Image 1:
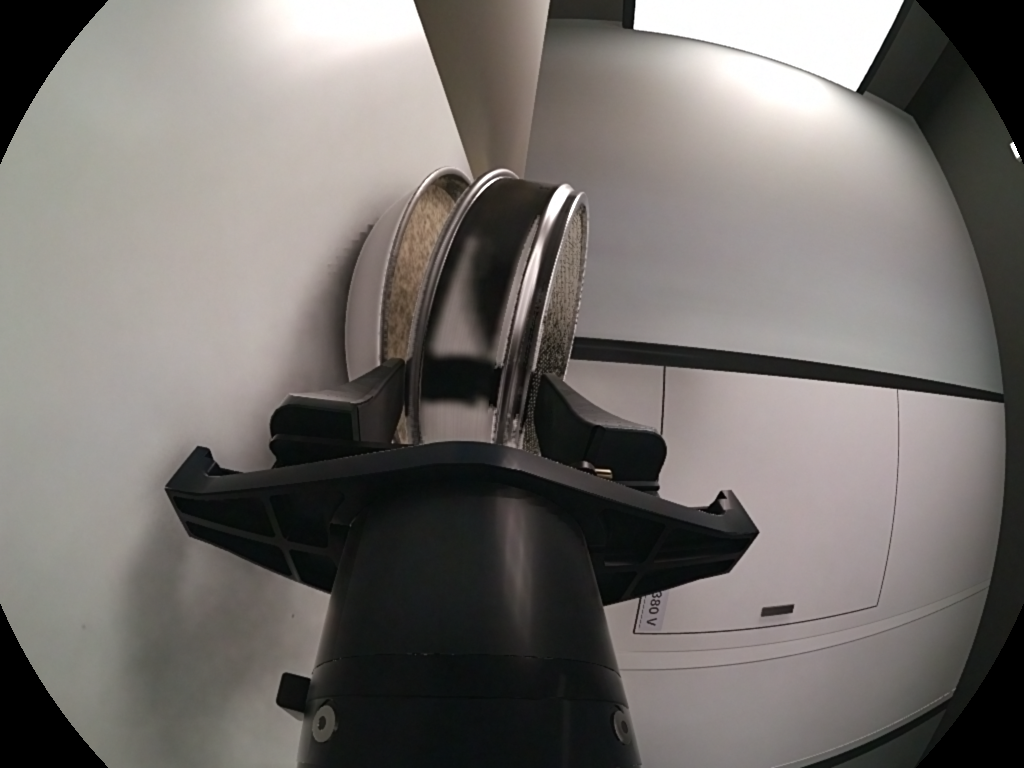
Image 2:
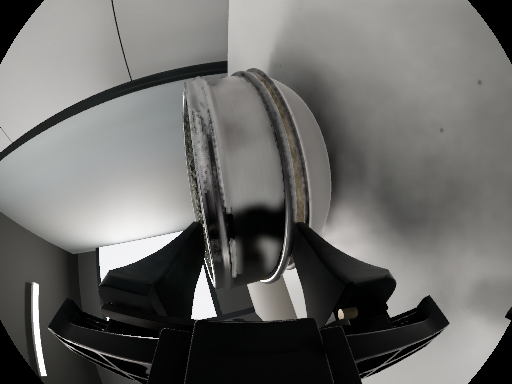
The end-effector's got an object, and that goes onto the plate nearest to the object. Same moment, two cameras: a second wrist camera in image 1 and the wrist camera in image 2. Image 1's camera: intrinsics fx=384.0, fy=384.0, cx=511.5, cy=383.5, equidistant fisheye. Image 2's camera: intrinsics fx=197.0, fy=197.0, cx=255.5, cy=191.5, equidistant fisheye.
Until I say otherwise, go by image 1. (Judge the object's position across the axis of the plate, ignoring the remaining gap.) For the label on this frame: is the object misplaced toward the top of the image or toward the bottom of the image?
Bottom
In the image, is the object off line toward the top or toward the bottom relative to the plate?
Toward the bottom
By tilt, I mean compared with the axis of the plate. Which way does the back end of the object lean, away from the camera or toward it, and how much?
Toward the camera, 4 degrees.
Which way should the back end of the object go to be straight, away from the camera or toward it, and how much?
Away from the camera, 4 degrees.
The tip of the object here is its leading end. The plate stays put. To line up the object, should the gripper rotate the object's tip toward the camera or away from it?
Rotate the tip 4° toward the camera.
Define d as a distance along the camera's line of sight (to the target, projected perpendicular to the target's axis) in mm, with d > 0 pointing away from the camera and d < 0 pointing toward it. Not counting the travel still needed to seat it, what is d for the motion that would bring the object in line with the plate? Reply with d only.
11.2
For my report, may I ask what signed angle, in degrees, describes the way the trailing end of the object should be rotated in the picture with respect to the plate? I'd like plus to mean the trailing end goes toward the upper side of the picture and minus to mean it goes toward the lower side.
+7°
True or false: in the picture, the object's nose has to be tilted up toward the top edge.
False
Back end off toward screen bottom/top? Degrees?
Toward screen bottom, 7°
